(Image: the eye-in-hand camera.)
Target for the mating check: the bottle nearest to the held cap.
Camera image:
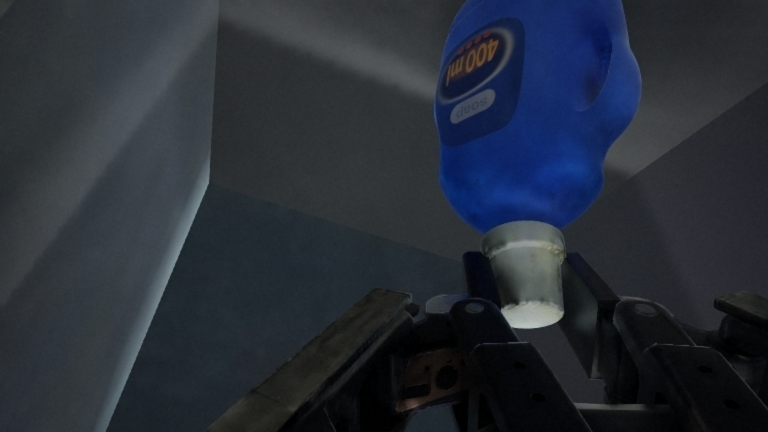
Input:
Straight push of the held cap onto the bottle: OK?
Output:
Not yet. Tilt the held cap's tail end 7° left, pivoting on its leading end. Then guide it straight on.
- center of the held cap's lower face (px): (520, 241)
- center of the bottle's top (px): (521, 231)
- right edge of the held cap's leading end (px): (563, 239)
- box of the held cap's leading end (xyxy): [479, 219, 563, 261]
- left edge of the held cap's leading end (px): (479, 244)
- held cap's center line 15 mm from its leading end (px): (525, 285)
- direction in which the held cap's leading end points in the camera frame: [0.05, -0.83, 0.55]
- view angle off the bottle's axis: 60°
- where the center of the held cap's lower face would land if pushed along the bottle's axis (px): (521, 231)
